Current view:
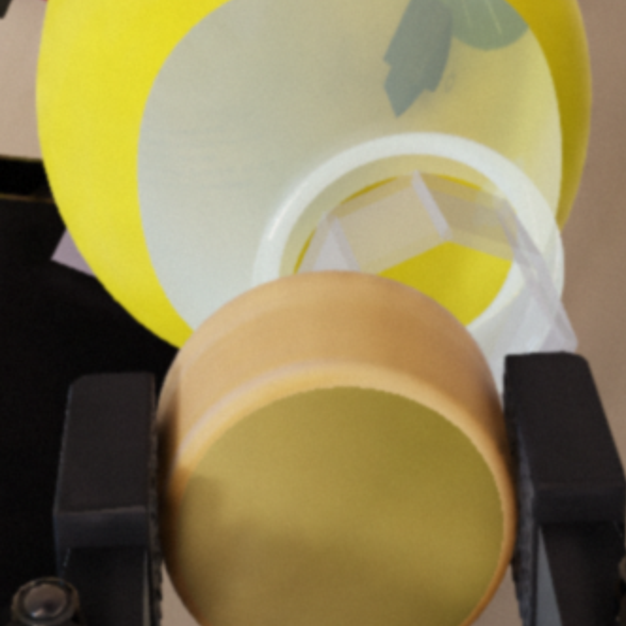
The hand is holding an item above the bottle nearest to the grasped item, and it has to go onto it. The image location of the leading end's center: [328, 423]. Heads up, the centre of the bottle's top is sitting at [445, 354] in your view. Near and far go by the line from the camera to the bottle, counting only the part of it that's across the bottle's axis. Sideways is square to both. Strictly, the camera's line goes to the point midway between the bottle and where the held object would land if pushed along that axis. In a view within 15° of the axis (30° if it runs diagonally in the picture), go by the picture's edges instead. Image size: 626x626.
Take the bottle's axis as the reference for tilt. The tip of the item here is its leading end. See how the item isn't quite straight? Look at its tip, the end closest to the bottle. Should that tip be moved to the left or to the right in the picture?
Left
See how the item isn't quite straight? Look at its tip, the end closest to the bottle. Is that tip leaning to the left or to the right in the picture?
Right
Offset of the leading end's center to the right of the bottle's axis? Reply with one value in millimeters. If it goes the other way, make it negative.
-12.5
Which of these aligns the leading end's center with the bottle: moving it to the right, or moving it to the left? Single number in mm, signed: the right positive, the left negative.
12.5
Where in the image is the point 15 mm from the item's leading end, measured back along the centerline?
[339, 524]
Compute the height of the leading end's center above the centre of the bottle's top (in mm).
3.8 mm
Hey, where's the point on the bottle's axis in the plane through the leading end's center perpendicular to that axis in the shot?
[455, 375]
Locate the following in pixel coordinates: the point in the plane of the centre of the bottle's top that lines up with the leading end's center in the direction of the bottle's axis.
[320, 401]
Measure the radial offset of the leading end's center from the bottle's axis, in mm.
12.5 mm
